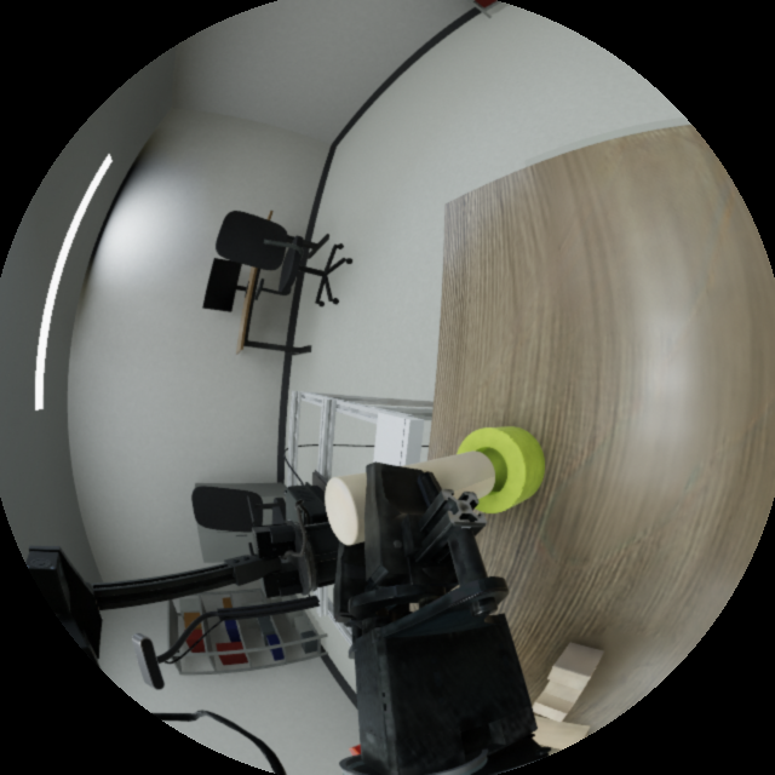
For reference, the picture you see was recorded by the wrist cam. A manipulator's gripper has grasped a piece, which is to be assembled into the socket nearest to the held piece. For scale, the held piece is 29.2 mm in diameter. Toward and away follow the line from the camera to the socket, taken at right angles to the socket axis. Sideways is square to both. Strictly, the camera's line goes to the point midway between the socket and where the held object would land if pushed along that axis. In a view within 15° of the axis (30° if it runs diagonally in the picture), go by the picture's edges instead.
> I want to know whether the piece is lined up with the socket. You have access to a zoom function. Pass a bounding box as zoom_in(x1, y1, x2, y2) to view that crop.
zoom_in(330, 400, 560, 630)
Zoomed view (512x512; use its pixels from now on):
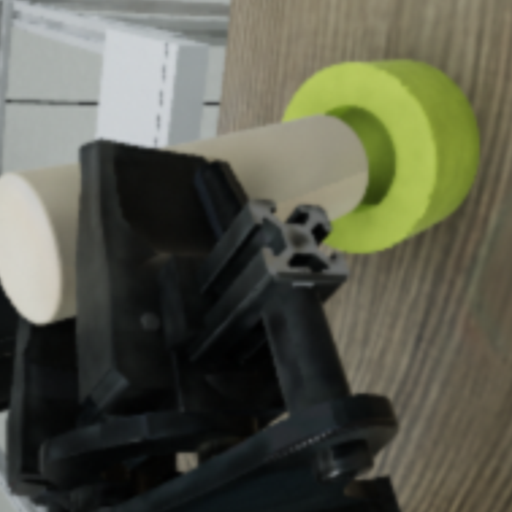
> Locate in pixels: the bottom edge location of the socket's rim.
(360,213)
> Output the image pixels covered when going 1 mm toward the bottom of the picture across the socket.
3.4
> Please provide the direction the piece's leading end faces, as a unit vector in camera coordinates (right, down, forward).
[0.81, 0.02, 0.59]
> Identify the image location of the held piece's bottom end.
(325,166)
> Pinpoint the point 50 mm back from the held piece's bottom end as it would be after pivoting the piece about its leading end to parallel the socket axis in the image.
(184,196)
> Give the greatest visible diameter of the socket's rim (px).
109 px
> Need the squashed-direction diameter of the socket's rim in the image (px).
89 px
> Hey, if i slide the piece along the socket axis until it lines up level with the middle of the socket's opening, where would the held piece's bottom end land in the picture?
(348,160)
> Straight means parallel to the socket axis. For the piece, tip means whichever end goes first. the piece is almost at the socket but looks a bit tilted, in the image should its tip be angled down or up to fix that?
its tip should be angled down.
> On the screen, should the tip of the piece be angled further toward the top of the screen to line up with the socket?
No
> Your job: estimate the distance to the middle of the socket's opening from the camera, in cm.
18.2 cm
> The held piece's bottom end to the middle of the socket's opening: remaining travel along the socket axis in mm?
11 mm
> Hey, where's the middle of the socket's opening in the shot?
(349,159)
